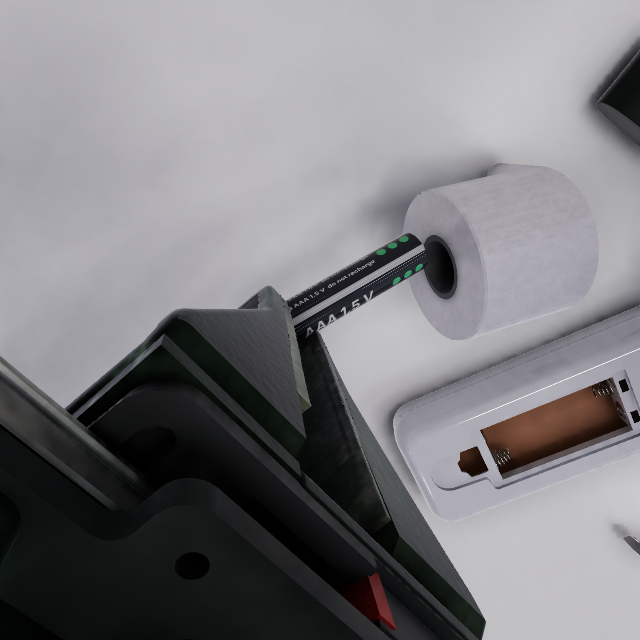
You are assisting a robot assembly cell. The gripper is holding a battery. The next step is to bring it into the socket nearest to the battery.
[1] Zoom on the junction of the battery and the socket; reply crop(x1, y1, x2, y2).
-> crop(250, 120, 520, 390)
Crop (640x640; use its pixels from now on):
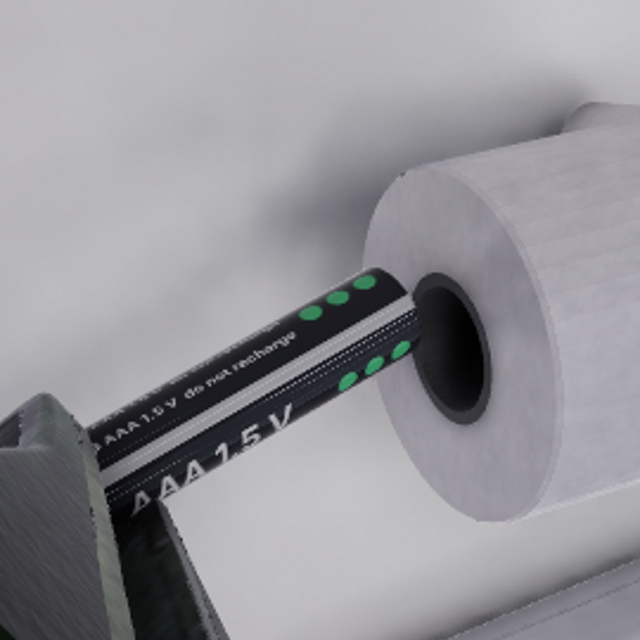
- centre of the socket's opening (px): [448, 349]
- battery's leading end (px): [394, 307]
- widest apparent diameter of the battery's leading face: 95 px
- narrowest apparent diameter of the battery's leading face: 44 px
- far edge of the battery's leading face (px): [373, 313]
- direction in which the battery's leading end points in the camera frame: [0.83, -0.49, 0.26]
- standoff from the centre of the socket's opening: 5.8 mm
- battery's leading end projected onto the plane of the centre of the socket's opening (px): [441, 295]

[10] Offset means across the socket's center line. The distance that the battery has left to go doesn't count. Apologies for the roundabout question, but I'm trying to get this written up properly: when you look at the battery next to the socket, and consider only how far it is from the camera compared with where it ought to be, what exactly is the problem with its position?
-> It's too close to the camera

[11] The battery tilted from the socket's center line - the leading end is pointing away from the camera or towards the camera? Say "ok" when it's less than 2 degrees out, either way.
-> ok

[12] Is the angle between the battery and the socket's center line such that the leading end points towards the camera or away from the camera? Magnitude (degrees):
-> away, 1 degree

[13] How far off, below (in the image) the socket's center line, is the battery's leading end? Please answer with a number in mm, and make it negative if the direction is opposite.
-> -5.9

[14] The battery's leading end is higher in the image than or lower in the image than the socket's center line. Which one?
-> higher
